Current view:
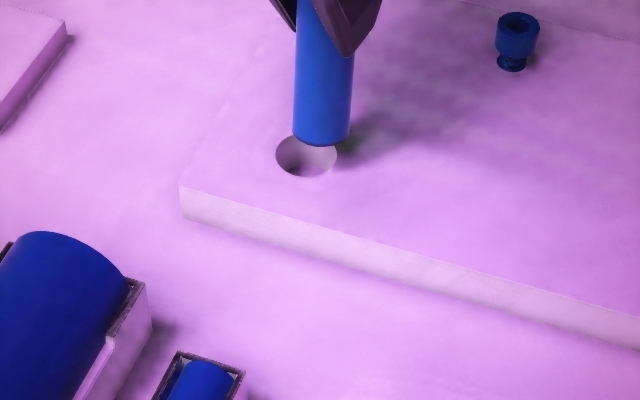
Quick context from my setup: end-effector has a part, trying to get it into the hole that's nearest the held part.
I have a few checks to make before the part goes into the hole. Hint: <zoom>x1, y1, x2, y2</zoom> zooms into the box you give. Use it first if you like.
<zoom>220, 0, 430, 210</zoom>
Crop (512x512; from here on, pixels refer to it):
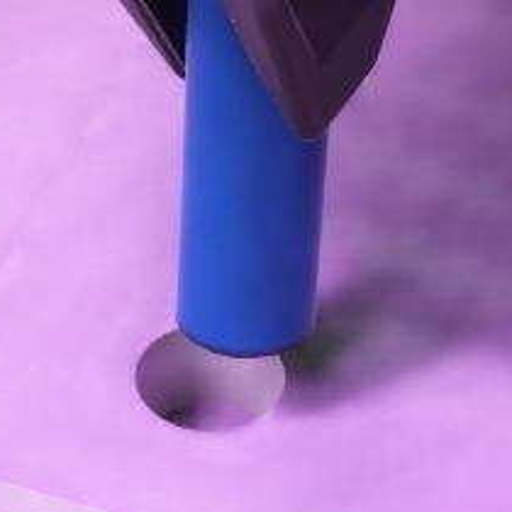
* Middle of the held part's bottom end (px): (245, 321)
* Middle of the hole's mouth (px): (209, 375)
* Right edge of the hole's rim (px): (284, 376)
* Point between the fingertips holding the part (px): (274, 64)
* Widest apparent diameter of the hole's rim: 147 px
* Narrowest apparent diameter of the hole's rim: 105 px
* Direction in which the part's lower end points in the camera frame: [-0.05, 0.79, 0.61]
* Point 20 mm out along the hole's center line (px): (210, 251)
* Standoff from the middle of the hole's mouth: 9.3 mm
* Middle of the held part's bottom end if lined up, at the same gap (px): (210, 319)
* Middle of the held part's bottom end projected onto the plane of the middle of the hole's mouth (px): (244, 377)
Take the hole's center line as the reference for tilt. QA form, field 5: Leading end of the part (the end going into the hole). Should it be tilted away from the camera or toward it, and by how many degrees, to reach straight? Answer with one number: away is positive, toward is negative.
11°
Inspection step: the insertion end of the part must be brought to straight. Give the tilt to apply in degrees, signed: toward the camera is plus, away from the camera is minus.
-11°
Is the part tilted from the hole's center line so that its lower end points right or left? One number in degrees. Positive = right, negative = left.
-2
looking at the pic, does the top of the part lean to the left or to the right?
right
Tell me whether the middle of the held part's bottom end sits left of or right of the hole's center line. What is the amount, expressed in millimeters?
Right, 4.0 mm
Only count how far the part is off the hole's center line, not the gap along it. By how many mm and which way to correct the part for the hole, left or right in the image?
4.0 mm left
